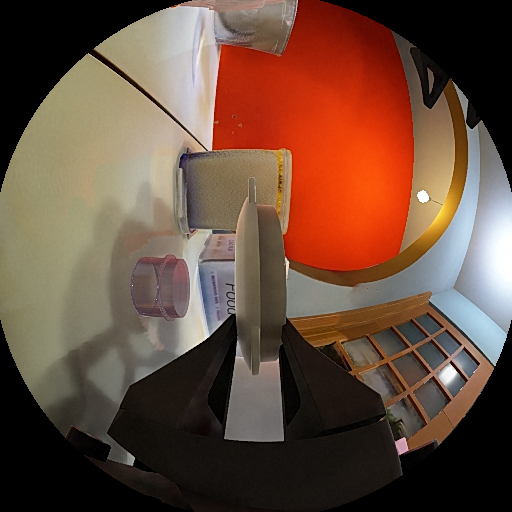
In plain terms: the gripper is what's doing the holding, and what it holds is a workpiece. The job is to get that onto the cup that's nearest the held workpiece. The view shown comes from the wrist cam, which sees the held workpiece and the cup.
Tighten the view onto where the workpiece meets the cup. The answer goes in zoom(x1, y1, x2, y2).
zoom(80, 200, 320, 440)
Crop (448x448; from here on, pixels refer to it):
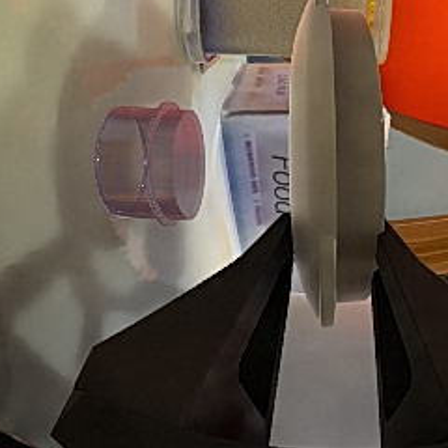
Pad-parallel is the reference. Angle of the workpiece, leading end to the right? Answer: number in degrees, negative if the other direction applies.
-85.3
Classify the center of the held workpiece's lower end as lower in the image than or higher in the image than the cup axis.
Higher
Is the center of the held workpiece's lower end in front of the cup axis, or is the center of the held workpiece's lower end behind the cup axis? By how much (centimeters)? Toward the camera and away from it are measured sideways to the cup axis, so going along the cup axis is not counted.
Unclear from this view: probably between 2.40 cm behind and 3.40 cm behind. A closer look or another angle would help.
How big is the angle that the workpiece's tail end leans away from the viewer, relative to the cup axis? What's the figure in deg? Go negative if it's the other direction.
-3.2
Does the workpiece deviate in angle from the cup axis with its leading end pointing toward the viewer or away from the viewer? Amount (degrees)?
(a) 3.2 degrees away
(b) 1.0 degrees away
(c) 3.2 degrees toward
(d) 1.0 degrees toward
a
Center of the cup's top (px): (191, 164)
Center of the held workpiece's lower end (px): (296, 156)
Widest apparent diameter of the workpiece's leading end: 255 px
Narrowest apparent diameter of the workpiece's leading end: 14 px
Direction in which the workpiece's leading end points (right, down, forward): [-1.00, 0.01, -0.05]
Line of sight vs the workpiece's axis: 87.2 degrees
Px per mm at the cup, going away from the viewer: 0.8
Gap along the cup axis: 3.89 cm
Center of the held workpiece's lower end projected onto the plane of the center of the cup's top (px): (209, 156)
